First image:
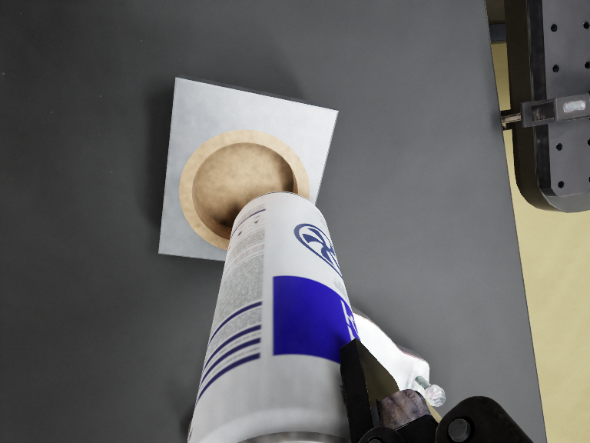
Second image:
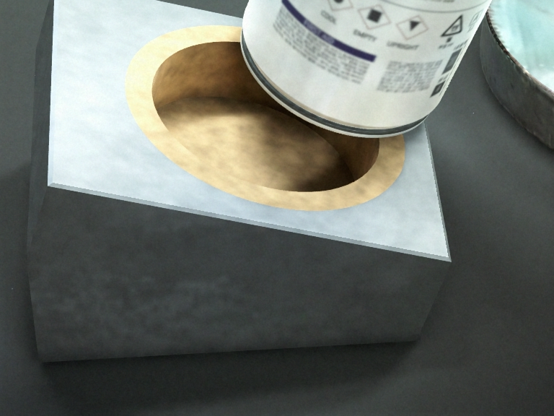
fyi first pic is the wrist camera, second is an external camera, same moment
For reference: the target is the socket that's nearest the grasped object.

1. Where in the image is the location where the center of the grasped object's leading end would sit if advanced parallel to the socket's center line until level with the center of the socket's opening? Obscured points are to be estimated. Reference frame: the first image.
(279, 231)

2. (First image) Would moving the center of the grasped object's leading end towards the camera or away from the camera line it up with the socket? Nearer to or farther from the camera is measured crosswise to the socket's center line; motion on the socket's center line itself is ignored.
Towards

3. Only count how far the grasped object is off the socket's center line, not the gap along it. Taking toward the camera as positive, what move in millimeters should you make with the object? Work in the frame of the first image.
28.8 mm

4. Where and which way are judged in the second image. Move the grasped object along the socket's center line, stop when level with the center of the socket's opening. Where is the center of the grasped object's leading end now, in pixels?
(334, 74)

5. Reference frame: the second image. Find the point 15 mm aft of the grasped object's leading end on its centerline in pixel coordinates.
(356, 26)

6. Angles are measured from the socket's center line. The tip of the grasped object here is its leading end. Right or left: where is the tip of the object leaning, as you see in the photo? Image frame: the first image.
right

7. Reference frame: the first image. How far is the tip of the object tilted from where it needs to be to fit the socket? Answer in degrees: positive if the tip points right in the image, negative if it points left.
+5.4°

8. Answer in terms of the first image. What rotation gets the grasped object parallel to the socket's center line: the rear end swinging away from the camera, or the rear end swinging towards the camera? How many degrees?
0.3° towards

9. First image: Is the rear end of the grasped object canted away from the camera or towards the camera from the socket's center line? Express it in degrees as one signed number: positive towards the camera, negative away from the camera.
-0.3

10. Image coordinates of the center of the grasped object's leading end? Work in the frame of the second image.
(337, 65)

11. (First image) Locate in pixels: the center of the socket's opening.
(245, 194)

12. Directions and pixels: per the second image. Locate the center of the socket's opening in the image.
(266, 114)

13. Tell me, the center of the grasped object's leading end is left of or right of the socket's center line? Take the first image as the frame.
Right

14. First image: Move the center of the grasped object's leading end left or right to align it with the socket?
Left

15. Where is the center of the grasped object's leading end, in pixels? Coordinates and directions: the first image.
(280, 233)

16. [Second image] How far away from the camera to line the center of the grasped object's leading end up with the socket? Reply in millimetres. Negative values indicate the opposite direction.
-30.1
